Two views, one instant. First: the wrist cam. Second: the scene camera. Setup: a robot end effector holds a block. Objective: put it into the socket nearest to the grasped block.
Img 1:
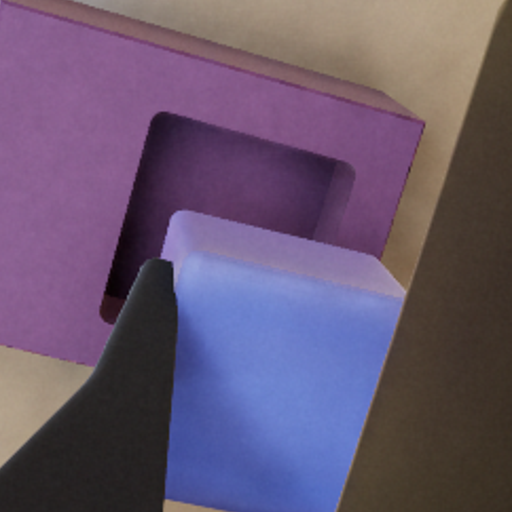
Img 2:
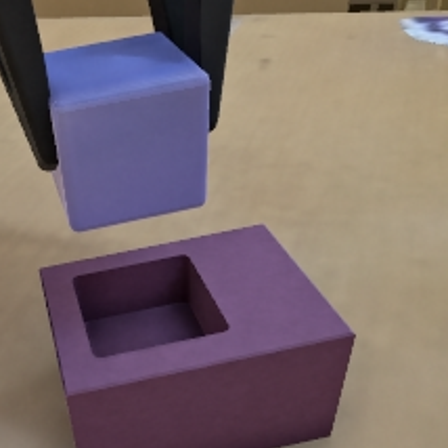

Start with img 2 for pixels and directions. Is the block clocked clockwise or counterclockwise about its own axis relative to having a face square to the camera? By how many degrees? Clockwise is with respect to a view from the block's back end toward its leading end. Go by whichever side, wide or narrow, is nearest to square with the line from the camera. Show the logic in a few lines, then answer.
Across its leading end, its midline runs from (60, 202) to (185, 176)
Square to the camera, that would run from (59, 195) to (187, 182)
So it's rolled about 12° counterclockwise
Answer: Counterclockwise, 12°
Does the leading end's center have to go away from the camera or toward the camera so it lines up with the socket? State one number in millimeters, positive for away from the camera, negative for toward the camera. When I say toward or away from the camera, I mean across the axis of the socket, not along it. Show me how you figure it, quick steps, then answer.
Img 2: leading end at (123, 189), socket at (144, 301)
Img 1: leading end at (248, 337), socket at (227, 243)
Let g be the gap along the axis, d the offset away from img 2's camera, and s the offset to the right in img 2
s ≈ -3.1 mm
In img 2 it looks 24.9 mm out along the axis: 0.8 g + 0.6 d + 0.01 s = 24.9
In img 1 it looks -1.8 mm across the axis (right is positive): -0.74 d - 0.68 s = -1.8
Solving: g = 27.2 mm, d = 5.3 mm
Answer: -5.3
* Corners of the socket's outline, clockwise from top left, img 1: (154, 108), (359, 165), (294, 369), (96, 321)
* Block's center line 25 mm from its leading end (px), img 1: (273, 398)
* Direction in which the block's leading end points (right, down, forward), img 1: [-0.13, -0.30, 0.94]
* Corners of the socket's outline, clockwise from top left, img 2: (70, 277), (187, 253), (231, 330), (94, 359)
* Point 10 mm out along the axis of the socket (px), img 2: (142, 267)
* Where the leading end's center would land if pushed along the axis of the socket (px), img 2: (131, 290)
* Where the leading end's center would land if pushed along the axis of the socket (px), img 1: (229, 282)
